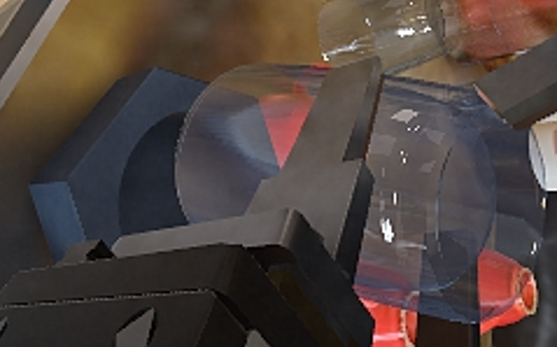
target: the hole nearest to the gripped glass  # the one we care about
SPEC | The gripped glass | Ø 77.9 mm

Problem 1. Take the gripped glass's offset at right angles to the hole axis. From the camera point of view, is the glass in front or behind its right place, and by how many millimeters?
Behind, 4.0 mm

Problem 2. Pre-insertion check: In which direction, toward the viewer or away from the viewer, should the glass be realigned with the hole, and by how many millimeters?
Toward the viewer, 4.0 mm

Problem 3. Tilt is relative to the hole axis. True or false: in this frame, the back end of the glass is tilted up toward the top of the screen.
False

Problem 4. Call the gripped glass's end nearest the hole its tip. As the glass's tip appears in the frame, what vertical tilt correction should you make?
Tip tilted down

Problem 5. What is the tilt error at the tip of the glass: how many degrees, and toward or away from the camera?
8° away from the camera

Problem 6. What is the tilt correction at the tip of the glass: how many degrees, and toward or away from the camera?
8° toward the camera

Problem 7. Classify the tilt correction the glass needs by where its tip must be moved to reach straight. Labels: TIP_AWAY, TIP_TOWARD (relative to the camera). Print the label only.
TIP_TOWARD

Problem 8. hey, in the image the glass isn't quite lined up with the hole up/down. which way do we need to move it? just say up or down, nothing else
down

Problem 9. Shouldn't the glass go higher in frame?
No

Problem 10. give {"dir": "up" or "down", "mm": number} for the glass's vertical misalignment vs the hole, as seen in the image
{"dir": "up", "mm": 15.7}
